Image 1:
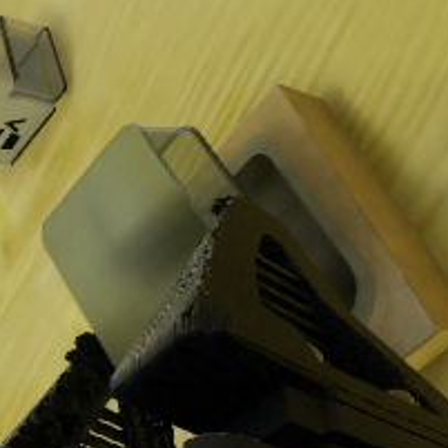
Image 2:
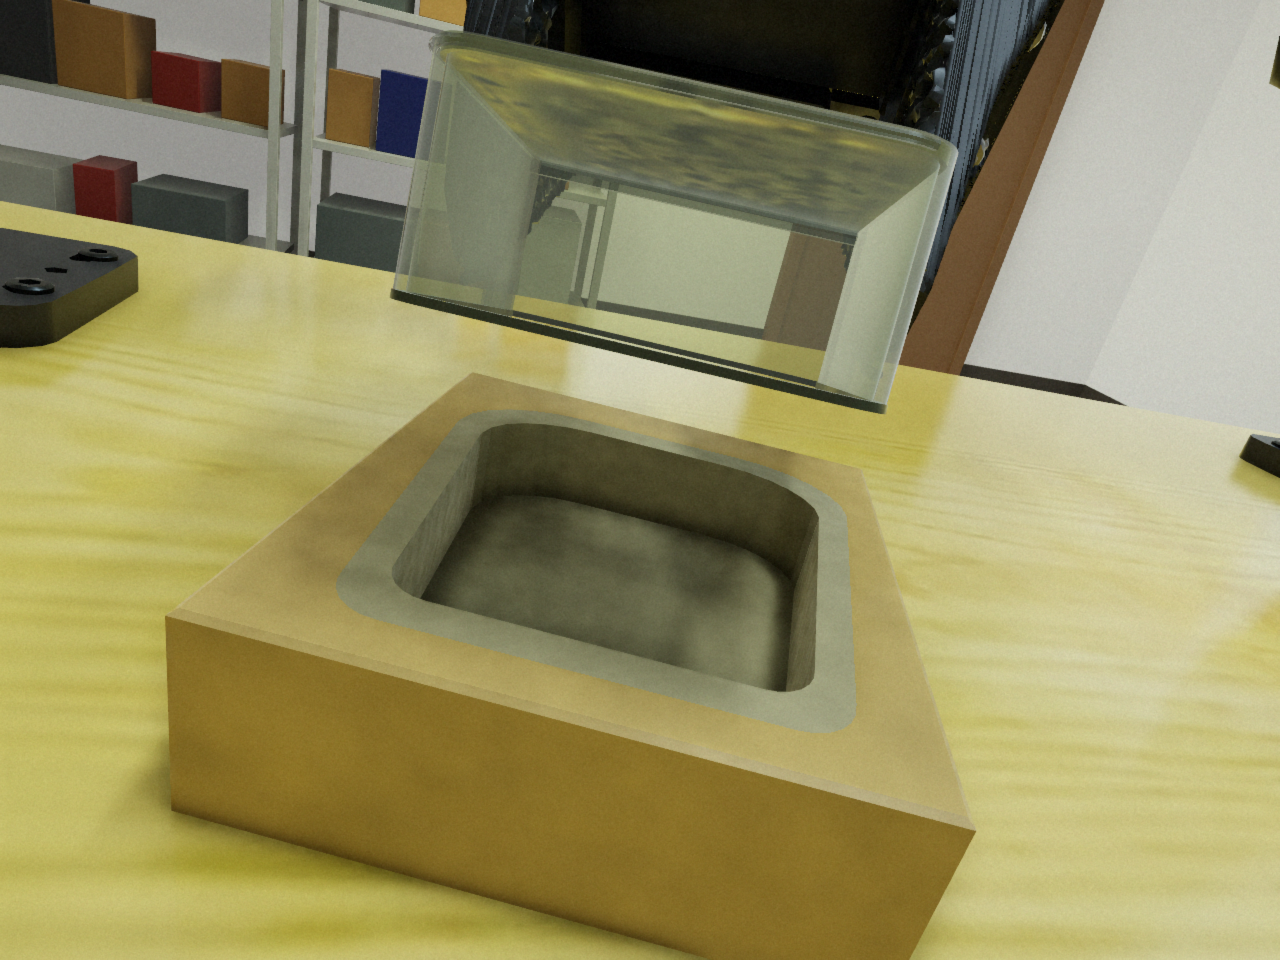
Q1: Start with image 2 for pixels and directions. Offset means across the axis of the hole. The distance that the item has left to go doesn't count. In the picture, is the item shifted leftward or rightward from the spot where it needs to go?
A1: It's shifted leftward.
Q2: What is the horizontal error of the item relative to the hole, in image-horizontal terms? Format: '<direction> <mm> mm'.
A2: left 2.5 mm
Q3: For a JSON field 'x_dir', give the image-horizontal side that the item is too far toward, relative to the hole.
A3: left
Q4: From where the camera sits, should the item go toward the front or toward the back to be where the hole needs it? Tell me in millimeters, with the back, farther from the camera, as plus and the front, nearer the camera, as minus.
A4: +3.4 mm
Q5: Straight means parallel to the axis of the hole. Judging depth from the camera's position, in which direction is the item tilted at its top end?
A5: Away from the camera's position
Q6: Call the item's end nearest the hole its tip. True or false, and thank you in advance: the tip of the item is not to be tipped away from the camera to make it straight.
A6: False
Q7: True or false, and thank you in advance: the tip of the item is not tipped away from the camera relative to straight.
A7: True
